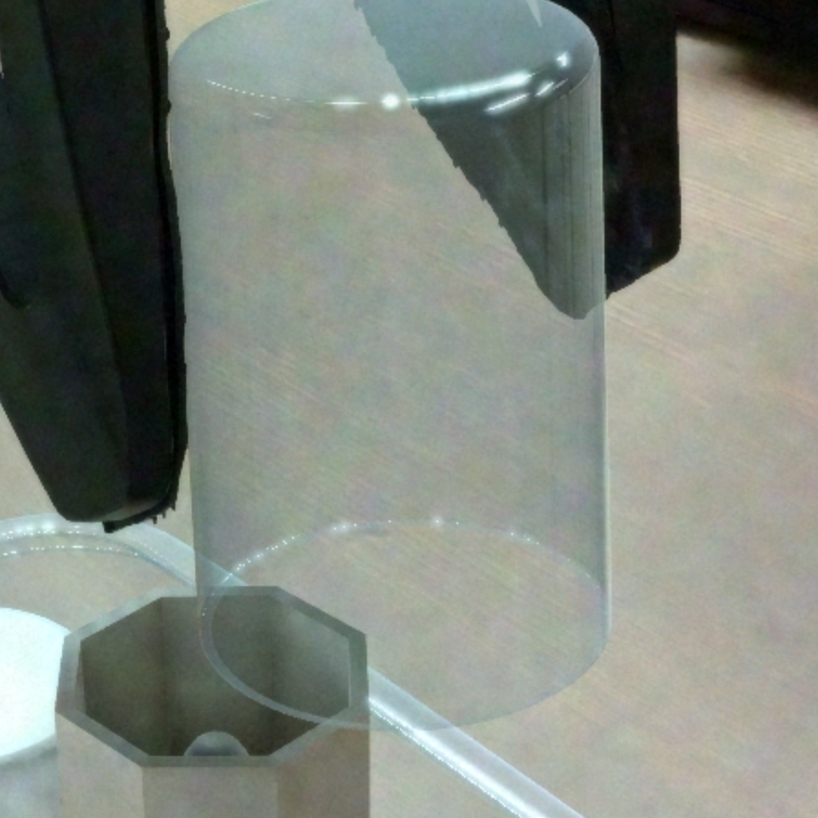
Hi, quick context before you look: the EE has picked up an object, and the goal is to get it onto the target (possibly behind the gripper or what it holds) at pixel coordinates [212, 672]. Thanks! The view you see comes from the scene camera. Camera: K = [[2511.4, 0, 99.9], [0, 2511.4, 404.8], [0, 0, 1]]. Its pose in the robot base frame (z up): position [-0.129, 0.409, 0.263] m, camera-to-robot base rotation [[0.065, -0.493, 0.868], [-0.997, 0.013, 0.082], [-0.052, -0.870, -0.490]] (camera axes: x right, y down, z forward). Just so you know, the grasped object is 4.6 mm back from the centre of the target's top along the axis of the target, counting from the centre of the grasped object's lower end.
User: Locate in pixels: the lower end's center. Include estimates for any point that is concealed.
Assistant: x=403, y=618
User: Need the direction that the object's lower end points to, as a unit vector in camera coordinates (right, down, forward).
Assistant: [0.09, 0.90, 0.44]
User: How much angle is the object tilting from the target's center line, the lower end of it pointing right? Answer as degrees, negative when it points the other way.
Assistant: 2.2
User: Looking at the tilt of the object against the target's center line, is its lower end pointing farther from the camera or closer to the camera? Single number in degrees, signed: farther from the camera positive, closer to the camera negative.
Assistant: -3.4
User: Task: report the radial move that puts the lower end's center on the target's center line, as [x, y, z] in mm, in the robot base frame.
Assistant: [-0.5, 14.8, 0.0]
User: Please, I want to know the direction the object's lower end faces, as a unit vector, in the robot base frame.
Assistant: [-0.06, -0.04, -1.00]
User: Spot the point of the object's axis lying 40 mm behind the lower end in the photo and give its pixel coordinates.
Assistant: x=383, y=129
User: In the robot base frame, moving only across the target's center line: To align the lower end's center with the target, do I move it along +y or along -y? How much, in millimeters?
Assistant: +y, 14.8 mm
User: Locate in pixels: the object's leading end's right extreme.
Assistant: x=610, y=610
